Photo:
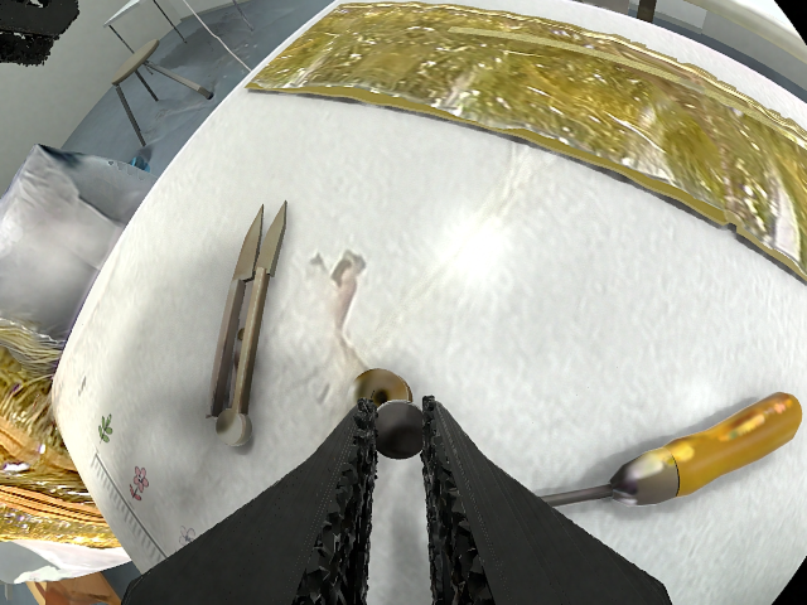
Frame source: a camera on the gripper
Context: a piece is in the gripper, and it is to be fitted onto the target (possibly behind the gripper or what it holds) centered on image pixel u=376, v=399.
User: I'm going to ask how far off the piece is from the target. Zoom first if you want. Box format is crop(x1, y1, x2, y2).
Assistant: crop(290, 360, 520, 590)
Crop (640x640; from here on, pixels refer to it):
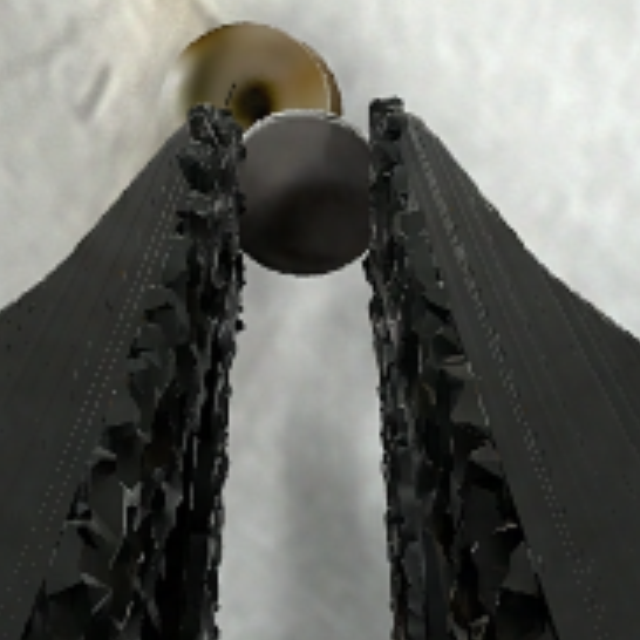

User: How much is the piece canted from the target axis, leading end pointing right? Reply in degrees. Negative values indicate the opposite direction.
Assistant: -13

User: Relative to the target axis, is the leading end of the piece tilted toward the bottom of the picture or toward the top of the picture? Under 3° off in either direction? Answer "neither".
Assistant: up

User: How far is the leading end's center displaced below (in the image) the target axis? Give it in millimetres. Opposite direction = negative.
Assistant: 10.4

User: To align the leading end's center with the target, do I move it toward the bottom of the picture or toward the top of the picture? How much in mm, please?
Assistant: up, 10.4 mm

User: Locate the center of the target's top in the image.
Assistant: [241, 109]

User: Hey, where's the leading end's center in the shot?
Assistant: [304, 188]

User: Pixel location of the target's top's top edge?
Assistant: [243, 21]

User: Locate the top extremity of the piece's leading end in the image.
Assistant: [304, 108]

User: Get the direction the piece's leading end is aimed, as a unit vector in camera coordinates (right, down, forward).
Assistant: [0.00, 0.09, 1.00]

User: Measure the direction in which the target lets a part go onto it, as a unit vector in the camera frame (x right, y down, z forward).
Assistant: [0.23, 0.33, 0.91]

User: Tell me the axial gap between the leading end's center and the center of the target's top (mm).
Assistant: 25.0 mm

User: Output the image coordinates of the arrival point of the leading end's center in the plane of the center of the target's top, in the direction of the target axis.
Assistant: [352, 188]
